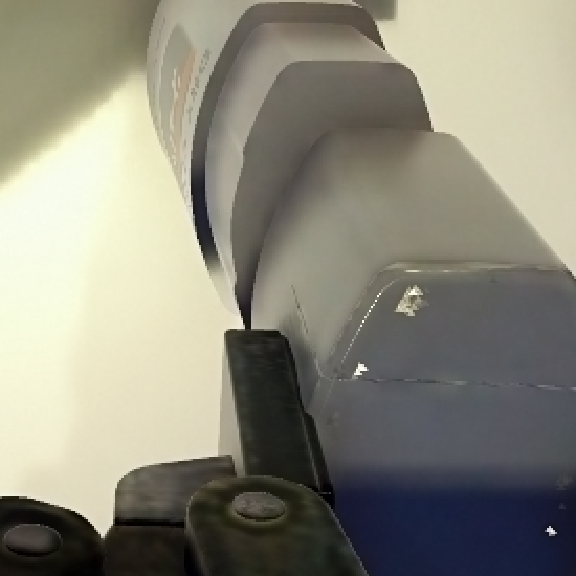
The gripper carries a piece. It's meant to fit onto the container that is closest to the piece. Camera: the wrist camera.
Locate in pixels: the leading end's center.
(372,306)
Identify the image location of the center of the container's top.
(334,222)
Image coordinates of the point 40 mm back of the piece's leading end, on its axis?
(442,468)
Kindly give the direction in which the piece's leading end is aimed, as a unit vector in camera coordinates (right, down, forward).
[0.01, -0.31, 0.95]
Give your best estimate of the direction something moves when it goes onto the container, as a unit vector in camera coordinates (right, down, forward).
[-0.04, -0.26, 0.97]
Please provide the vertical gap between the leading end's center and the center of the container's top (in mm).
1.9 mm
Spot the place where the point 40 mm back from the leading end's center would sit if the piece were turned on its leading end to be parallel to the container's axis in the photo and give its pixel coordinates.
(464,448)
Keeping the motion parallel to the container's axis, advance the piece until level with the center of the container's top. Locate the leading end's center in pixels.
(369,301)
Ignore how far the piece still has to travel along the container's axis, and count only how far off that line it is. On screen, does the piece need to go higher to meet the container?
Yes
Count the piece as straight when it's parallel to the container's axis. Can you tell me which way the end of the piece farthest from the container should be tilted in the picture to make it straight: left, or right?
Right
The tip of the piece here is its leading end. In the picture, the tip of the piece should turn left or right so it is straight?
left
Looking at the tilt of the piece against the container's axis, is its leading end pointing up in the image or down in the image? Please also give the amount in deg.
up, 3 degrees
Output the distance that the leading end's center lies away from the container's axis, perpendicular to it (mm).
11.2 mm
